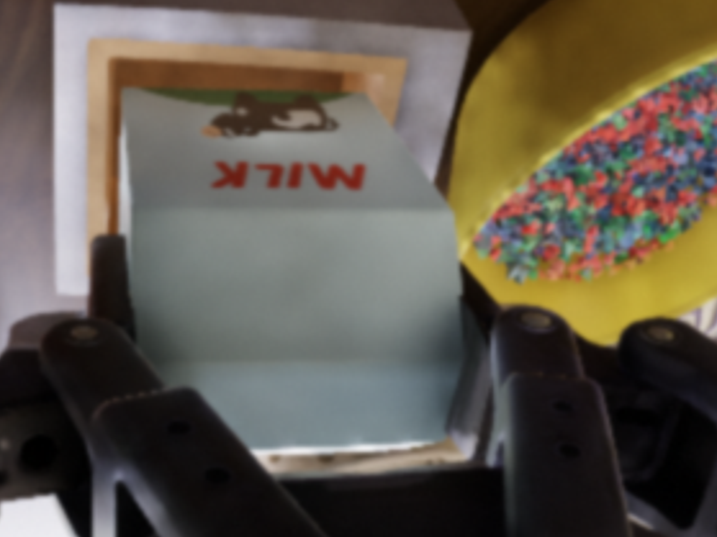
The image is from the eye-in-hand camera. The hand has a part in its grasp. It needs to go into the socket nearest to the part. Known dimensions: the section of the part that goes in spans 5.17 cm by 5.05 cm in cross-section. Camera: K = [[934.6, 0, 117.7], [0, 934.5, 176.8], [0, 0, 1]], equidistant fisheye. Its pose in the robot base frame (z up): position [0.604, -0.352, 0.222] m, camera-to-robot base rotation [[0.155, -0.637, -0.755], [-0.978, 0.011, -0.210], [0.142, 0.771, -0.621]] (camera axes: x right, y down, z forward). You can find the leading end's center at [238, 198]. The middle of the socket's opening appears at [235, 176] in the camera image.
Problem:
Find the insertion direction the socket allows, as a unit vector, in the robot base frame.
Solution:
[-0.22, -0.22, -0.95]
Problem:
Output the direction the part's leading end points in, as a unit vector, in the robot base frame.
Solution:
[-0.41, -0.18, -0.90]
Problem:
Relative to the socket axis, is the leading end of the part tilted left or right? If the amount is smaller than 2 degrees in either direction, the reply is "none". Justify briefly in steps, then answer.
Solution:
Leading end at [238, 198]
50 mm back along its center line: [277, 332]
If it were straight, that would be at [253, 374]
The difference has a component of 26.7 px right
At about 5.81 px/mm, that's 26.7 / 5.81 = 4.6 mm
Its tail end leans asin(4.6 / 50) = 5° that way, so its leading end points left
Answer: Left
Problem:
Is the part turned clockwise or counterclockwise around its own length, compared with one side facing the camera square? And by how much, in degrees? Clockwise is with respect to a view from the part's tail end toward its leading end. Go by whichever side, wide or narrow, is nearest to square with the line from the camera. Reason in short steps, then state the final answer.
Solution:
Across its leading end, its midline runs from [118, 197] to [353, 199]
Square to the camera, that would run from [124, 231] to [352, 164]
So it's rolled about 19° clockwise
Answer: Clockwise, 19 degrees
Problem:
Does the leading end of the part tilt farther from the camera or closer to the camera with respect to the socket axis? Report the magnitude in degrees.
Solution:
Farther, 10 degrees
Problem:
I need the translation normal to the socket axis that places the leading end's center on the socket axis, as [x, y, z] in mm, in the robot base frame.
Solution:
[0.9, 0.4, -0.3]
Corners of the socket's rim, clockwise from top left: [108, 56], [386, 74], [340, 276], [102, 264]
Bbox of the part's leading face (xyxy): [116, 86, 368, 296]
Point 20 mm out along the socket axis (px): [241, 234]
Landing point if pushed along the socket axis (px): [236, 179]
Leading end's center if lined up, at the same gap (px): [237, 194]
